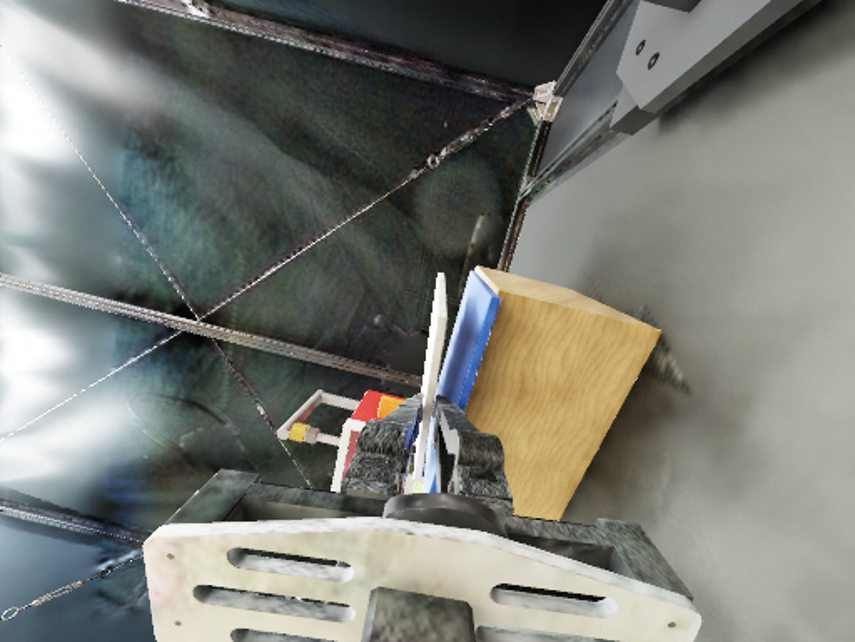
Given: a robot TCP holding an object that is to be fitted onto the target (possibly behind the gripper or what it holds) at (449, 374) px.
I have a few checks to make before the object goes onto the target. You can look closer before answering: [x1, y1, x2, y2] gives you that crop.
[220, 192, 670, 642]
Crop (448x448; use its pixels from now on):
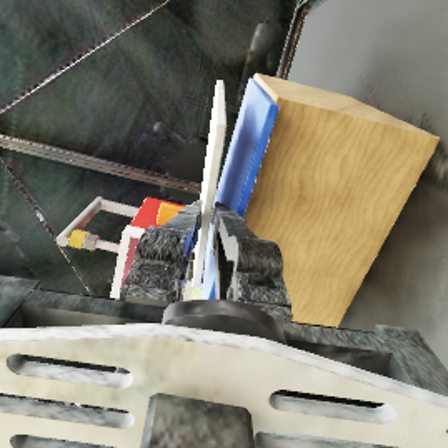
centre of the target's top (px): (228, 181)
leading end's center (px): (212, 176)
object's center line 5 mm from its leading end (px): (206, 175)
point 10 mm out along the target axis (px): (216, 178)
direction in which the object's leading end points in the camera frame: [0.99, 0.13, 0.01]
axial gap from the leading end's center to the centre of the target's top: 14.7 mm
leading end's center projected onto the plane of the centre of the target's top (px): (230, 180)
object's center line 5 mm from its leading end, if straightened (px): (206, 174)
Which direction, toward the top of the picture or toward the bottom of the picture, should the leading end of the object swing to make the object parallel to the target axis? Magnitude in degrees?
down, 7 degrees
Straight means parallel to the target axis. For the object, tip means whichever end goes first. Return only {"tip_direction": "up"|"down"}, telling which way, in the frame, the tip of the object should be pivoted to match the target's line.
{"tip_direction": "down"}
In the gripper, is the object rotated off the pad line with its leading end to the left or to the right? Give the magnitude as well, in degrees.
Unclear from this view: somewhere between 48 degrees right and 101 degrees right. I'd look again from closer, or from another side.
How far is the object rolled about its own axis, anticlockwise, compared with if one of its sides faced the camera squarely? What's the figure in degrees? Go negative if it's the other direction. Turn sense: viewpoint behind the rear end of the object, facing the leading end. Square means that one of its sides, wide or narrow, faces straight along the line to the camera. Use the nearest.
-33
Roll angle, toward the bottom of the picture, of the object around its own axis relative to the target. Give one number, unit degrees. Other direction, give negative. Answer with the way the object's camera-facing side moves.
+7
